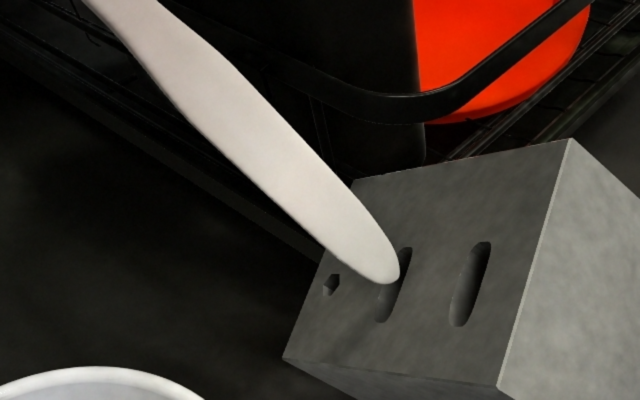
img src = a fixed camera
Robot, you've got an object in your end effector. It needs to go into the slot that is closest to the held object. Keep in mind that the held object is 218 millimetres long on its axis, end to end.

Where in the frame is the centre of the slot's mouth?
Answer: (392, 284)
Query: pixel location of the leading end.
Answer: (396, 277)
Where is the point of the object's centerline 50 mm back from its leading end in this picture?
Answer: (252, 137)
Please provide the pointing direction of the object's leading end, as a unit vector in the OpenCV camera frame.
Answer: [0.62, 0.60, 0.51]
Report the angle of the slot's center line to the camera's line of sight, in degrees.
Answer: 54.8°
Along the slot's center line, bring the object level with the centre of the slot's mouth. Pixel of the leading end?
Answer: (404, 282)
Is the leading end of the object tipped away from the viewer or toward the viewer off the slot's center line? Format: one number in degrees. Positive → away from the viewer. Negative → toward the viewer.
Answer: 4.0
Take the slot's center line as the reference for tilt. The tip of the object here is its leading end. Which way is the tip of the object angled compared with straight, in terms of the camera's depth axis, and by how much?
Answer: Away from the camera, 4.0°
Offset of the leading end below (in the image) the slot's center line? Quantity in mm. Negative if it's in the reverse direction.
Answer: -2
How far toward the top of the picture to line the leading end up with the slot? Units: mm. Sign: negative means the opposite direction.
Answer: -2
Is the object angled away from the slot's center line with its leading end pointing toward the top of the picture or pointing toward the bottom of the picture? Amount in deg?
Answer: Down, 8.7°
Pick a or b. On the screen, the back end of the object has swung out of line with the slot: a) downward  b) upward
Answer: b
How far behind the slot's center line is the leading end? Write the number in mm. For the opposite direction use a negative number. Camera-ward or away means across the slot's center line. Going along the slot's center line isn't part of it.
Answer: -4
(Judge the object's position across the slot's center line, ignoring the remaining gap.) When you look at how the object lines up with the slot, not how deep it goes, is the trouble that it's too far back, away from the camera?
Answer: No
